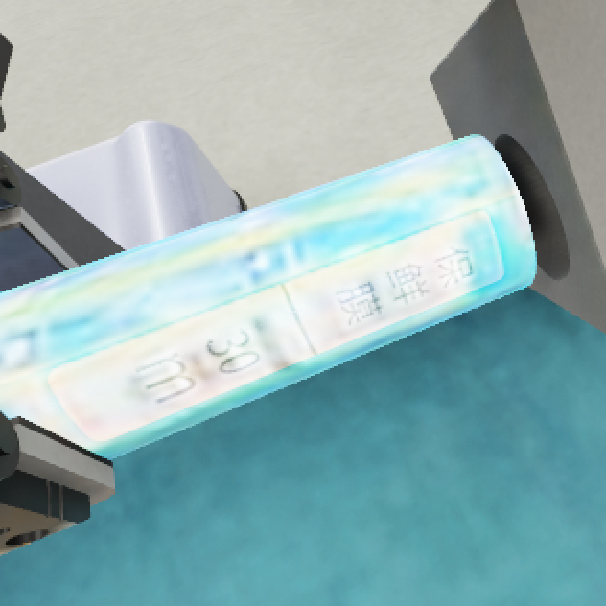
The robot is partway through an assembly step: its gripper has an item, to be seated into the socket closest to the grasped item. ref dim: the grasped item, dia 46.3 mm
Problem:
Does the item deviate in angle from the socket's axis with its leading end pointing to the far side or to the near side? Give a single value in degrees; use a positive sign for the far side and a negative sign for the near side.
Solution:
3.4
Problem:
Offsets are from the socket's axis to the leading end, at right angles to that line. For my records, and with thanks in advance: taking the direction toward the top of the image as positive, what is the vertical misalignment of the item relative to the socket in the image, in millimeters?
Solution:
+3.0 mm
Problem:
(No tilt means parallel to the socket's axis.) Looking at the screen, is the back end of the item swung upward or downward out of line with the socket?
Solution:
upward
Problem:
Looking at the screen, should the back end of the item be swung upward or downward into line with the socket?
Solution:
downward
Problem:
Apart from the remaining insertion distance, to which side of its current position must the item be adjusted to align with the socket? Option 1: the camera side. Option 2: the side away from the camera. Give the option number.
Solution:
2
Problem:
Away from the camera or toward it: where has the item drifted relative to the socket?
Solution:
Toward it
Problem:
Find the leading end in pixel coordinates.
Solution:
[499, 211]
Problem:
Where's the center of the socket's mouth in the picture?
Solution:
[528, 209]
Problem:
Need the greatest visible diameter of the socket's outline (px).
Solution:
158 px
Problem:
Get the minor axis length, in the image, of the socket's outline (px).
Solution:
46 px
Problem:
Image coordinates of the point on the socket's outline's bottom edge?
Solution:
[559, 281]
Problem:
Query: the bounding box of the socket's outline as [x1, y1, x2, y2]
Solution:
[494, 134, 569, 280]
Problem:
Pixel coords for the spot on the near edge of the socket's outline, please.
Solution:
[553, 199]
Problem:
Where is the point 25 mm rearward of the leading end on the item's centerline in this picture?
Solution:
[419, 241]
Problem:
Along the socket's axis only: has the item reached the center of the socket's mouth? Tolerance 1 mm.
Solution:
No
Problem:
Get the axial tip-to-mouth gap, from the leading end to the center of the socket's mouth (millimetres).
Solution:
9.9 mm
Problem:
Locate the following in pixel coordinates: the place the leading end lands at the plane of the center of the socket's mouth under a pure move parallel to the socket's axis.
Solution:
[529, 198]
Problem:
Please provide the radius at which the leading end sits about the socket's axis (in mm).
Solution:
5.8 mm
